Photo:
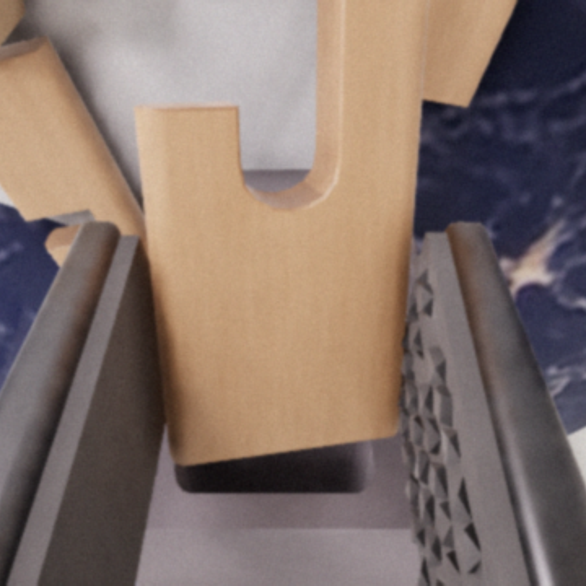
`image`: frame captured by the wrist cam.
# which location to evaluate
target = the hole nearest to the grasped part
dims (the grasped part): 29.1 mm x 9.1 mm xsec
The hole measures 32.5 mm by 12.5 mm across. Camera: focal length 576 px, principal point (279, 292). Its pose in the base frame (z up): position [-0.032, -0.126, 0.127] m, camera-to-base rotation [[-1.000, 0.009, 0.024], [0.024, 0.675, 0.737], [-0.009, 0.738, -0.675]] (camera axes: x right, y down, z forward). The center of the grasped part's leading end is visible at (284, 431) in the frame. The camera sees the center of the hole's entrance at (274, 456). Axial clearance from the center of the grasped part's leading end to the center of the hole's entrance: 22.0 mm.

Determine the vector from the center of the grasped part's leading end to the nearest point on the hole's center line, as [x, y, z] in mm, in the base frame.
[2.2, 0.0, -7.7]
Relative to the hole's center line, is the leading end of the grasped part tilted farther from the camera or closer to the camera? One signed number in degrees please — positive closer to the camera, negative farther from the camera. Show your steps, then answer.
If it were straight, the grasped part would be seen about 29° from end-on
It's seen about 55° from end-on
Its tail end leans 55 - 29 = 26° farther from the camera, so its leading end points closer to the camera
So: +26
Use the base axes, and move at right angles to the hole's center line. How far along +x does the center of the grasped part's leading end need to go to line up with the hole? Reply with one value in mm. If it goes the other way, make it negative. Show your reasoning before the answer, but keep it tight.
Move right ≈ -1.7 mm, along [-1.00, 0.00, -0.06]
Move farther from the camera ≈ 7.8 mm, along [0.06, 0.00, -1.00]
x: -1.7 × -1.0 + 7.8 × 0.06 = 2.2 mm
So: +2.2
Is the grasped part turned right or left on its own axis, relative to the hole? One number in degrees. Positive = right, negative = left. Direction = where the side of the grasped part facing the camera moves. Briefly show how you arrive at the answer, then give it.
Across its leading end, its midline runs from (169, 447) to (392, 417)
Matched to the hole, that would run from (171, 431) to (399, 431)
So it's rolled about 13° right
So: +13
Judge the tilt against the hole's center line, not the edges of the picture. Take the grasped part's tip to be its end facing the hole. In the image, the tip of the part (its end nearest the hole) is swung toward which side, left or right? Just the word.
left
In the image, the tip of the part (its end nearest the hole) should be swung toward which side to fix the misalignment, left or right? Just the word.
right
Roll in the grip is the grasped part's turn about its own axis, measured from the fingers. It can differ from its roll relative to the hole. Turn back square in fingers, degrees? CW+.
+14°
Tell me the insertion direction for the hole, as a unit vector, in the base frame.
[0.00, 1.00, 0.00]
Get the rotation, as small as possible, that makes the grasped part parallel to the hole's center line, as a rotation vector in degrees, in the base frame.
[-26, 0, 0]
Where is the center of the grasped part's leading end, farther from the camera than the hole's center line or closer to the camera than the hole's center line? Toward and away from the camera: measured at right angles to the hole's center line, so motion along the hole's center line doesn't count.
Closer
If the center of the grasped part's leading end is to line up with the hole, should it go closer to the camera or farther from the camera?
Farther
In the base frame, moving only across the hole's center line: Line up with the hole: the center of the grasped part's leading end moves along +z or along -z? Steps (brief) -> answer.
Move right ≈ -1.7 mm, along [-1.00, 0.00, -0.06]
Move farther from the camera ≈ 7.8 mm, along [0.06, 0.00, -1.00]
z: -1.7 × -0.06 + 7.8 × -1.0 = -7.7 mm
So: -z
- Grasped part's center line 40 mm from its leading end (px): (280, 102)
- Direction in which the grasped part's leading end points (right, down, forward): [0.01, 0.93, 0.37]
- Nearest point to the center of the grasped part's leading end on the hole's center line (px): (268, 381)
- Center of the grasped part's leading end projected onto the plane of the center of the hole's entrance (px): (287, 502)
